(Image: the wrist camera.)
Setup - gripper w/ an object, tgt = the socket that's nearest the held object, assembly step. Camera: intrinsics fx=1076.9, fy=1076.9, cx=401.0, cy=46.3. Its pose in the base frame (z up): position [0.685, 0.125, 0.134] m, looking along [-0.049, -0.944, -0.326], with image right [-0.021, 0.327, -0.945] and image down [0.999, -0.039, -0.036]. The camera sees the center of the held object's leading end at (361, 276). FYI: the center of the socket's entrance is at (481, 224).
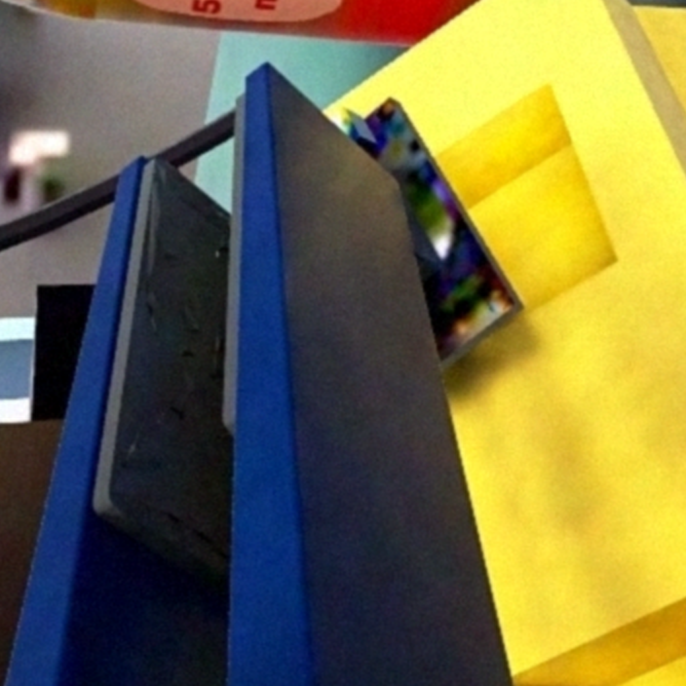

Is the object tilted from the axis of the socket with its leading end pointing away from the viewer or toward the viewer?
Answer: Away

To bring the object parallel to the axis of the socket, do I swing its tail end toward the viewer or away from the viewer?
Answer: Away

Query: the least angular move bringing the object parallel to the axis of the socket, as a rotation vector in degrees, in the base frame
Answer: [11, -9, 11]

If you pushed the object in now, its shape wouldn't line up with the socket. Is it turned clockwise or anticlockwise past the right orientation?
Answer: It's turned anticlockwise past it.

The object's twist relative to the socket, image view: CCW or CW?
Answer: CCW

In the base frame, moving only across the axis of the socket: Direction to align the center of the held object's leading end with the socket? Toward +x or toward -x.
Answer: -x

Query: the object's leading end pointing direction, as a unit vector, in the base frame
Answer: [0.28, -0.60, -0.75]

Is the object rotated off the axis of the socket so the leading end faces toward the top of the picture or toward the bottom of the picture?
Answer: Up

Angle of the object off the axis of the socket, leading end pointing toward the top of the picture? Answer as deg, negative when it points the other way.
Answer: 7.9
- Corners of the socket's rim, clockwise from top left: (374, 195), (549, 79), (618, 261), (407, 383)
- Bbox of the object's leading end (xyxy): [225, 102, 525, 467]
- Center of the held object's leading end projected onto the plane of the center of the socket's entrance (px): (433, 323)
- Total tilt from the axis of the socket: 18.3°
